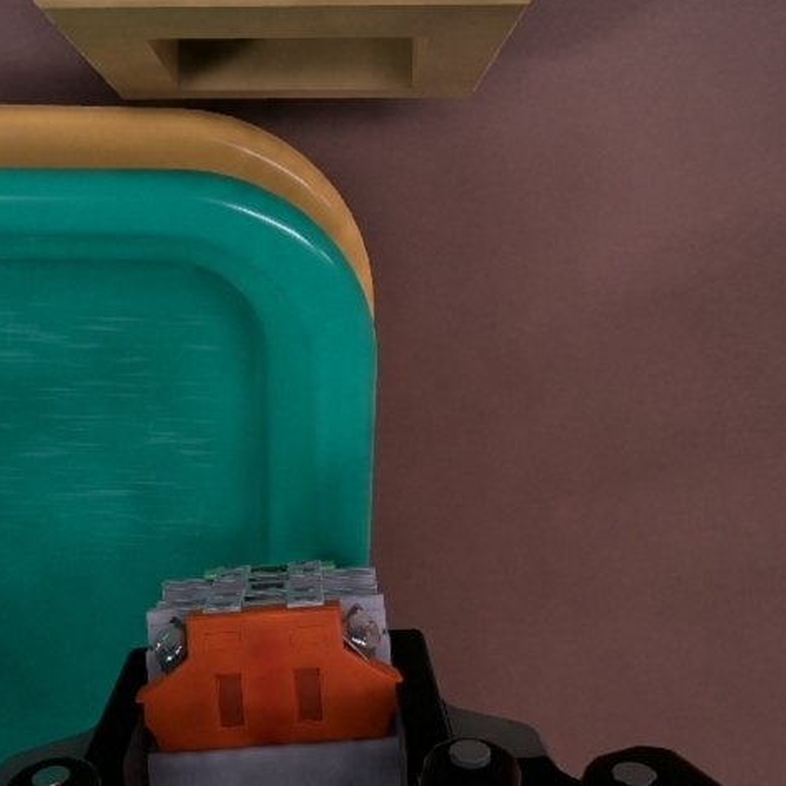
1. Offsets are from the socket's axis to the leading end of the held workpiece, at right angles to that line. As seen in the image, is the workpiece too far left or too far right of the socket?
Too far left

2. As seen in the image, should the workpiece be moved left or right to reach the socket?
Right

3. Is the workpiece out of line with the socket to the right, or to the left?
left

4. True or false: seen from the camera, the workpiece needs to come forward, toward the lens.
False

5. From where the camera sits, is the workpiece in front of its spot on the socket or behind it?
in front

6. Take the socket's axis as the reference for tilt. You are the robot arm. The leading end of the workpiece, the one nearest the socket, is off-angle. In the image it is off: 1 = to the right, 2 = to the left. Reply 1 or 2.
2

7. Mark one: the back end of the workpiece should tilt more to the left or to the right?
left
